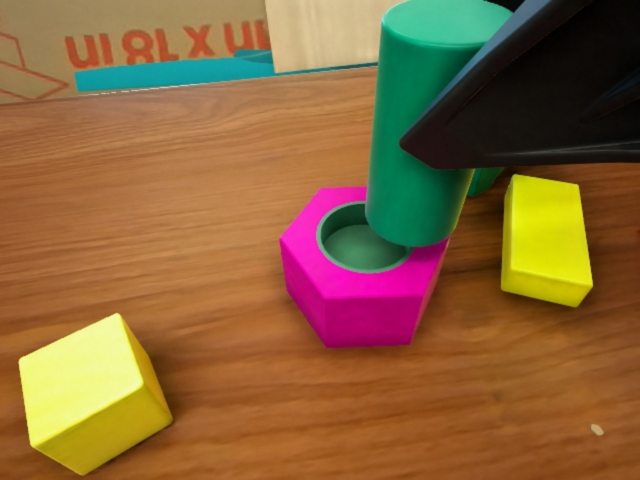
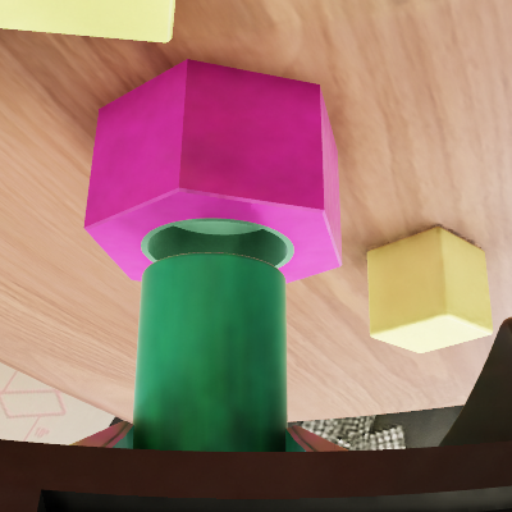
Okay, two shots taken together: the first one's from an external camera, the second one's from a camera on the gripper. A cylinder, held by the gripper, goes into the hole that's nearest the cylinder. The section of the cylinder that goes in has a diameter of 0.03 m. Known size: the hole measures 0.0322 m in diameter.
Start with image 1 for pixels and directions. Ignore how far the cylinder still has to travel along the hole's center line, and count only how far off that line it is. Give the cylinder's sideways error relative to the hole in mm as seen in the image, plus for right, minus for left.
+14.1 mm
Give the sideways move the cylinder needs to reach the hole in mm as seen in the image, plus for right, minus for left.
-14.1 mm
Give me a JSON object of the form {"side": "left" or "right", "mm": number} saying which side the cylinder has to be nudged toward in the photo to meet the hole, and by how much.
{"side": "left", "mm": 14.1}
